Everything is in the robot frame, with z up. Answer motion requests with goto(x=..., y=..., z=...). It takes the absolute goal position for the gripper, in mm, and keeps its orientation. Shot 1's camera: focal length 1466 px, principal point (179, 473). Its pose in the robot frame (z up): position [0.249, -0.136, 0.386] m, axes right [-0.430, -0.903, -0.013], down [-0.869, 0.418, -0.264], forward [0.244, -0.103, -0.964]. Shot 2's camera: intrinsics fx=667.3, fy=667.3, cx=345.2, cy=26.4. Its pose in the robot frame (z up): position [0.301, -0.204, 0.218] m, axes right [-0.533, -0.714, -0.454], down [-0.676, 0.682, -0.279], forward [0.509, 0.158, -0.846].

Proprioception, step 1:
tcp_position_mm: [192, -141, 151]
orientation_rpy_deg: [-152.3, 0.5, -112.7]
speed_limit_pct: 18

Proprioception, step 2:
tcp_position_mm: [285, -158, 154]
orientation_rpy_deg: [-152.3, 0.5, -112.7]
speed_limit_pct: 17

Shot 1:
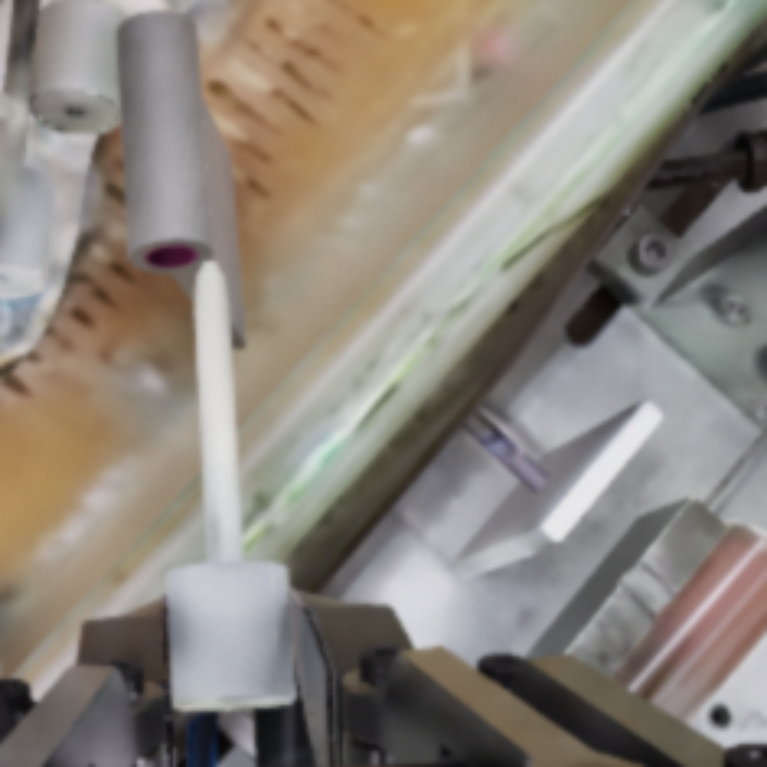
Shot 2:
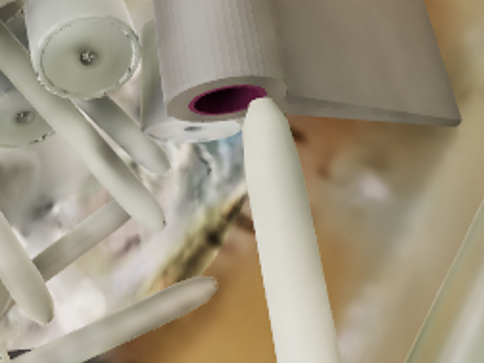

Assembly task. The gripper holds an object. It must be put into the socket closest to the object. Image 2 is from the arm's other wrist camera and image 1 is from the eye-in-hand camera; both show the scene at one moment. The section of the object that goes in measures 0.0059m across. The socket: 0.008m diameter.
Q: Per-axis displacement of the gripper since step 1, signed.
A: [93, -17, 3]
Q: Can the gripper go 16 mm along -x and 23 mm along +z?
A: goto(x=269, y=-158, z=177)
